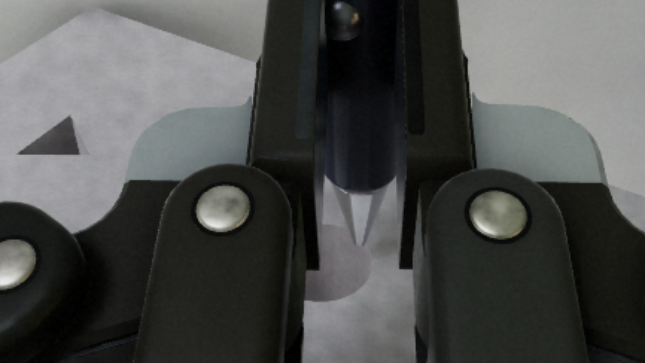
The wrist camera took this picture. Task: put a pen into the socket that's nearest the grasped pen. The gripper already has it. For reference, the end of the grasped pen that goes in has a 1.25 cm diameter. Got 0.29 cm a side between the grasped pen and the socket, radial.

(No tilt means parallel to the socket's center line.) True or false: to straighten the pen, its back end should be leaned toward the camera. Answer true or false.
false
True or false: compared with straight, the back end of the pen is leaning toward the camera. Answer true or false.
true
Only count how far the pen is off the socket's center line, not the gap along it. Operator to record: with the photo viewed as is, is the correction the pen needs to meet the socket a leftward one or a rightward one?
Leftward
